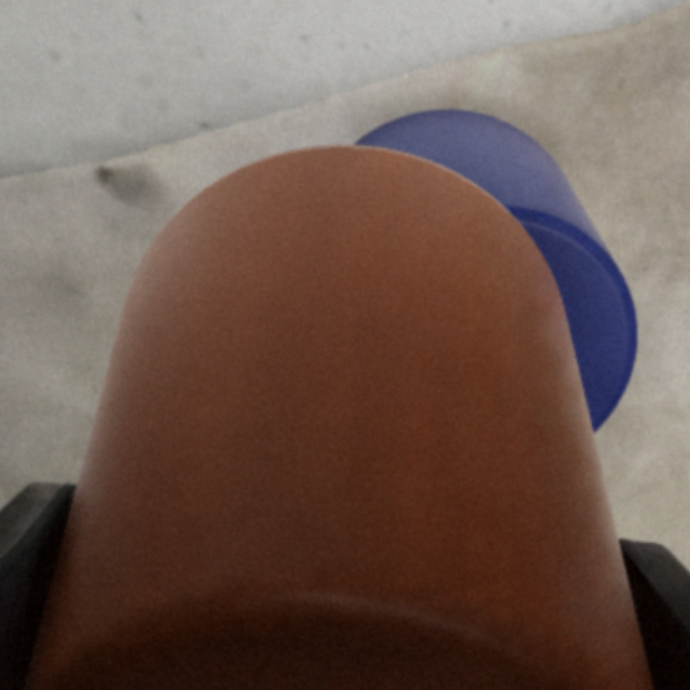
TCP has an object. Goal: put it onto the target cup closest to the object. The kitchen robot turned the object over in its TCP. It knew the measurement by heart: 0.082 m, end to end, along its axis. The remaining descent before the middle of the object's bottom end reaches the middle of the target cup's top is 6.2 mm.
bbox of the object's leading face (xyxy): [125, 143, 562, 535]
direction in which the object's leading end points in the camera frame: [0.04, -0.35, 0.94]
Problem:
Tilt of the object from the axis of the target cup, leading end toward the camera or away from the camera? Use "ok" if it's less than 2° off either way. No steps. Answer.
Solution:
toward
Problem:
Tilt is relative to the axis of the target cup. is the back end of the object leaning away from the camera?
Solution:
yes
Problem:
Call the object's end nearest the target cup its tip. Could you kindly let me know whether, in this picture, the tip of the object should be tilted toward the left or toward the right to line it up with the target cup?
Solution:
The tip should be tilted toward the left.
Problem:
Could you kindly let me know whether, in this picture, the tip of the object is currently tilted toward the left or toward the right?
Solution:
The tip is tilted toward the right.
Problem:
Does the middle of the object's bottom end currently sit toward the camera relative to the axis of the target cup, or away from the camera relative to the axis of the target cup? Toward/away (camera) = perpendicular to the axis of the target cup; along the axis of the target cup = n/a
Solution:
toward
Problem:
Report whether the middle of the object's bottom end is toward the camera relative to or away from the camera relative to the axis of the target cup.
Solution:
toward
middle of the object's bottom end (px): (341, 358)
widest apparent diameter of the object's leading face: 439 px
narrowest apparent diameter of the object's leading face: 389 px
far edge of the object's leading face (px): (391, 531)
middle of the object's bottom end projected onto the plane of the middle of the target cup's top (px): (341, 346)
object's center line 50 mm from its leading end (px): (338, 563)
